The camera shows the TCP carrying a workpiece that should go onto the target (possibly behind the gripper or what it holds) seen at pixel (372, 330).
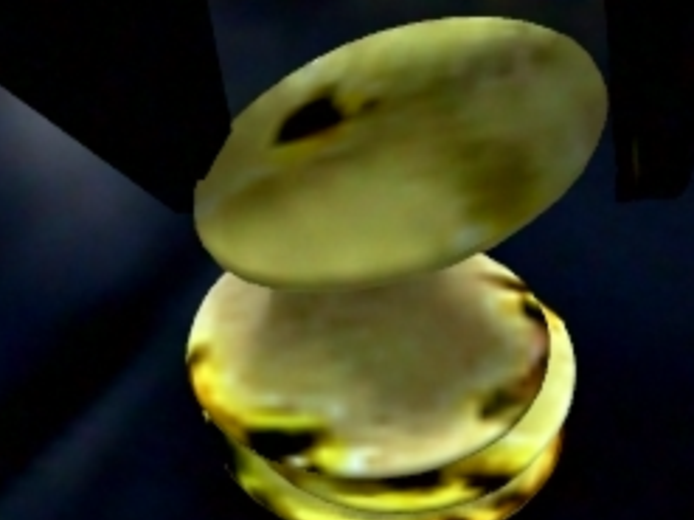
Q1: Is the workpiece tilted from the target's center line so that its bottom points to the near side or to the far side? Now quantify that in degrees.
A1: 2.8 deg to the near side

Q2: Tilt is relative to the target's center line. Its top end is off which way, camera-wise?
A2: Away from the camera.
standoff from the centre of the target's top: 16 mm
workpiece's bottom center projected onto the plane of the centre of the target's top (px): (400, 323)
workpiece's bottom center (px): (399, 166)

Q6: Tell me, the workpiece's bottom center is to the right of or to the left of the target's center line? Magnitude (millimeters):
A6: 3 mm right

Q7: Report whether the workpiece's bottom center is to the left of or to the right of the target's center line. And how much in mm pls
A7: 3 mm right

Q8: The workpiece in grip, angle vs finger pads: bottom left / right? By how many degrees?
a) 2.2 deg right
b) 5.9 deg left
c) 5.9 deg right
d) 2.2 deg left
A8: c
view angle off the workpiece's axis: 61.7 deg

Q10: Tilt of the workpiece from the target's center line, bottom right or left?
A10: right

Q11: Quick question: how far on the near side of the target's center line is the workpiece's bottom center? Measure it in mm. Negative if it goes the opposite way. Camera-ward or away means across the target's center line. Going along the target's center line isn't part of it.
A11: -1
